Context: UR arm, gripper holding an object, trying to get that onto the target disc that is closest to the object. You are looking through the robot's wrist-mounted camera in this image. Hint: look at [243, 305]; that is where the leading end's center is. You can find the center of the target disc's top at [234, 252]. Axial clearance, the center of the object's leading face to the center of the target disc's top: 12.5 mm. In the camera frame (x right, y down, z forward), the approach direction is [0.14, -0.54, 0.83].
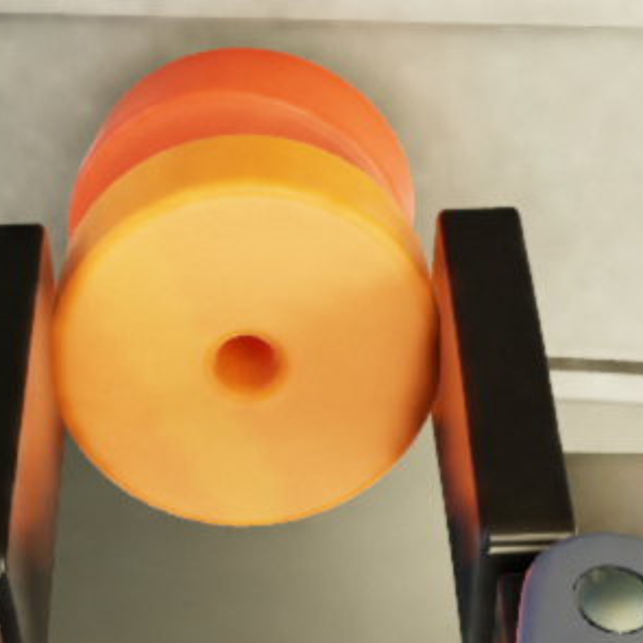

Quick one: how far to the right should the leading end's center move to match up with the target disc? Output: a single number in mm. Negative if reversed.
-2
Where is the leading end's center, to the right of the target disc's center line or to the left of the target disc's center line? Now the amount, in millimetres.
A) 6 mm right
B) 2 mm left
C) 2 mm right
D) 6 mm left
C
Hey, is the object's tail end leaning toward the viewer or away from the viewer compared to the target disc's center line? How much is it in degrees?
toward, 6 degrees
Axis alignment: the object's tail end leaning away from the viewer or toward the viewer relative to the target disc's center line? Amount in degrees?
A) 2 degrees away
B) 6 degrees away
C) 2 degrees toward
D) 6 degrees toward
D
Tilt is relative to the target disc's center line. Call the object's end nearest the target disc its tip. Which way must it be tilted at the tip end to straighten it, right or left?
right
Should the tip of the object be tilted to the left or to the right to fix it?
The tip should be tilted to the right.
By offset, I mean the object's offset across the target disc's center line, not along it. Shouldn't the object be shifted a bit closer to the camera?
No
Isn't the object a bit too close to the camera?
Yes
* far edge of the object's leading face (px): [205, 459]
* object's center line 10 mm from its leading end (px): [245, 358]
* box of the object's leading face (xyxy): [58, 130, 429, 462]
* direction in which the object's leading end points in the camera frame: [0.00, -0.49, 0.87]
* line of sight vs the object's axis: 27 degrees
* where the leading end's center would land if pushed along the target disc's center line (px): [259, 239]
